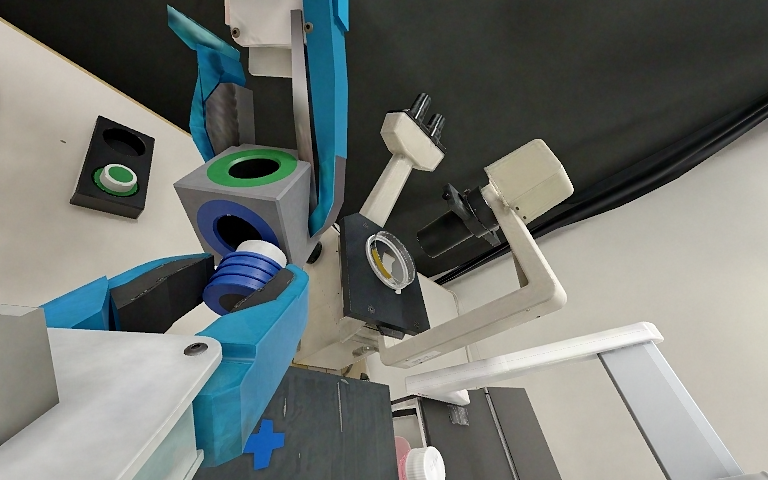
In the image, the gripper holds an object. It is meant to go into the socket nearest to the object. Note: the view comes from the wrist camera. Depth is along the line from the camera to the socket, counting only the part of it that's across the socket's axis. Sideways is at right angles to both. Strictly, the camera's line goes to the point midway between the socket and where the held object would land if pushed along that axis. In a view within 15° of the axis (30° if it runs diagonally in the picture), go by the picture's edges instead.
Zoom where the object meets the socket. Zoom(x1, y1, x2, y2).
zoom(160, 140, 320, 300)
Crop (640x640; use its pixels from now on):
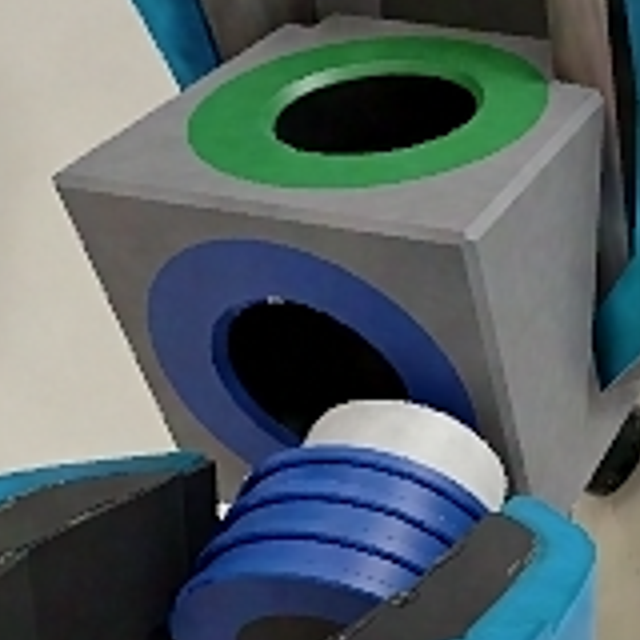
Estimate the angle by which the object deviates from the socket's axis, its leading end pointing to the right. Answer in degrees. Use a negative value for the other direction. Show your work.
Leading end at [410, 463]
30 mm back along its center line: [344, 611]
If it were straight, that would be at [308, 596]
The difference has a component of 37.6 px to the right
At about 6.94 px/mm, that's 37.6 / 6.94 = 5.4 mm
Its back end leans asin(5.4 / 30) = 10° that way, so its leading end points to the left
Answer: -10
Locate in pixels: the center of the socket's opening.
[313, 388]
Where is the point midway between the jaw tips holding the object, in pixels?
[367, 571]
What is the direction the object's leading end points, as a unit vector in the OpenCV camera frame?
[0.04, -0.70, 0.71]
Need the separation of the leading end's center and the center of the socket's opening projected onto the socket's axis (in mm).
4.1 mm
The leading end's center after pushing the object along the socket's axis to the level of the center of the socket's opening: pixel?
[423, 447]
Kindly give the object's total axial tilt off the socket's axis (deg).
11°
